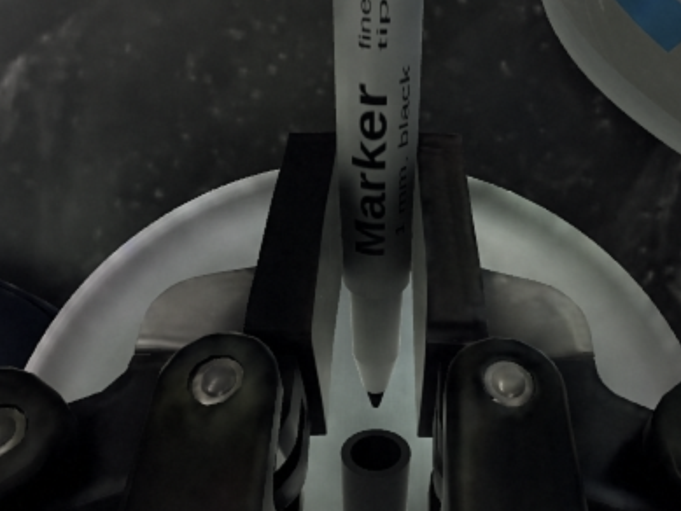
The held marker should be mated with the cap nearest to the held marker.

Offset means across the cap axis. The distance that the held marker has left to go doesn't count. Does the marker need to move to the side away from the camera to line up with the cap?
No

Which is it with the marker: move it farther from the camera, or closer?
Move it closer to the camera, 9.7 mm.

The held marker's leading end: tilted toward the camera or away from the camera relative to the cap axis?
Away

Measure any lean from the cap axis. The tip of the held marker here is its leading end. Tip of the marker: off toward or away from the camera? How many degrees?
Away, 15°

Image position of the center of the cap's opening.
(375, 452)

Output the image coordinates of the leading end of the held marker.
(375, 406)

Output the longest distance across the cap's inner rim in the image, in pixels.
51 px

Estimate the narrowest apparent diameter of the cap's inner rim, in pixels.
35 px

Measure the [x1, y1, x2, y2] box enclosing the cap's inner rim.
[350, 435, 401, 470]

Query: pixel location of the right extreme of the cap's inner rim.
(401, 452)

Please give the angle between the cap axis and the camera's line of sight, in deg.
48°

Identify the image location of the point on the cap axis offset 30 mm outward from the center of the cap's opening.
(378, 313)

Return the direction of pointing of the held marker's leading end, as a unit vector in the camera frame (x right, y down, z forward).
[-0.04, 0.72, 0.69]

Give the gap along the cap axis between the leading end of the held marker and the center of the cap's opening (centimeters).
0.30 cm

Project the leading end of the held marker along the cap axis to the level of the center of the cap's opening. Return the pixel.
(375, 418)
